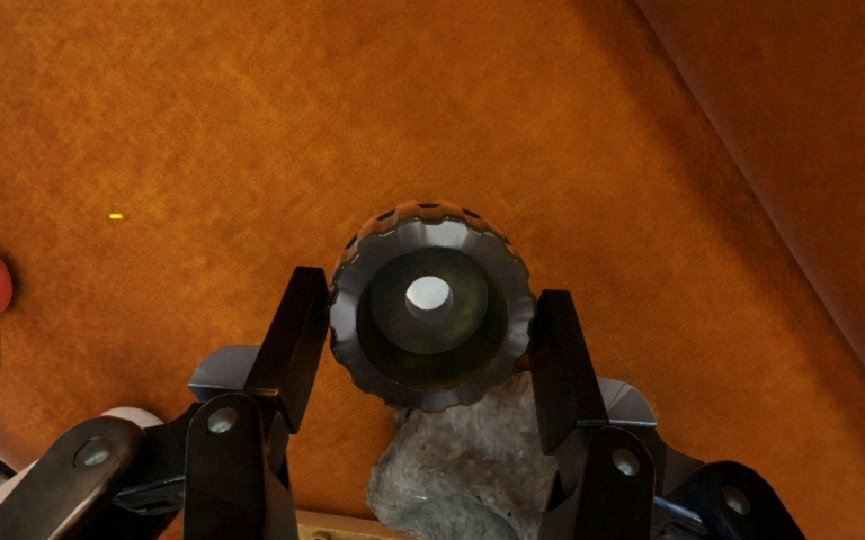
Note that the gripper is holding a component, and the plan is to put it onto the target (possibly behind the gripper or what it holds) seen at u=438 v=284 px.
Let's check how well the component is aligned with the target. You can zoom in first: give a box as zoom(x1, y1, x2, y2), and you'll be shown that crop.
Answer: zoom(330, 150, 570, 390)
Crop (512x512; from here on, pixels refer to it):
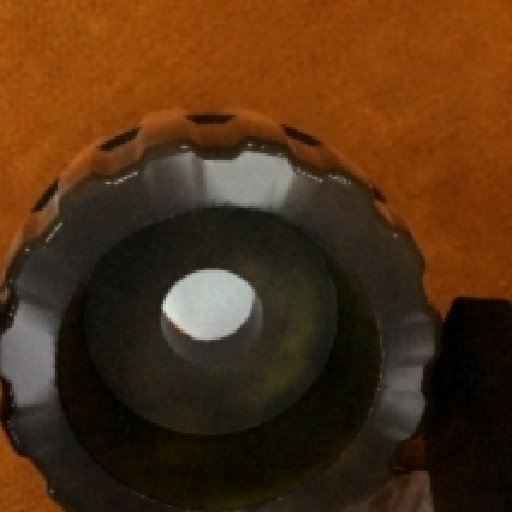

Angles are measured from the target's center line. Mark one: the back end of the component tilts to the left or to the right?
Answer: right

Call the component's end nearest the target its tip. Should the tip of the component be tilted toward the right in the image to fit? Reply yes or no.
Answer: yes

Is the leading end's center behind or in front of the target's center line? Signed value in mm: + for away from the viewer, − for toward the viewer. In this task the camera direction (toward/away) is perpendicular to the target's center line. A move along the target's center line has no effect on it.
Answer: 0

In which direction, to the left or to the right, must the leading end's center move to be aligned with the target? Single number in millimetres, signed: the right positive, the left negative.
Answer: 3

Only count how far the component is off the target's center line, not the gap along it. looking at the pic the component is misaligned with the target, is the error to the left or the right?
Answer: to the left

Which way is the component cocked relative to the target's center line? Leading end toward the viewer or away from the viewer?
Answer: away

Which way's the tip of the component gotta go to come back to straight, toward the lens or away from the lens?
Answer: Toward

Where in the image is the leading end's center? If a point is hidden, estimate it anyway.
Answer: (207, 294)

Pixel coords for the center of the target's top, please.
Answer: (231, 286)

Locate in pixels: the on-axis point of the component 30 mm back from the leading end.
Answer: (220, 362)

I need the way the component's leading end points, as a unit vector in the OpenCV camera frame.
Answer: [-0.07, -0.24, 0.97]

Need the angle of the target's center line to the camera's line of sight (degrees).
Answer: 21°

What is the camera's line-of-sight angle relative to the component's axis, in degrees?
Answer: 17°

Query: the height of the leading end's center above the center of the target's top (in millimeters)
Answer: 8 mm

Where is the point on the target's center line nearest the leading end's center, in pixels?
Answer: (226, 302)

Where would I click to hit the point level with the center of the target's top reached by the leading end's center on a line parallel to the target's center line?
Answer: (213, 279)
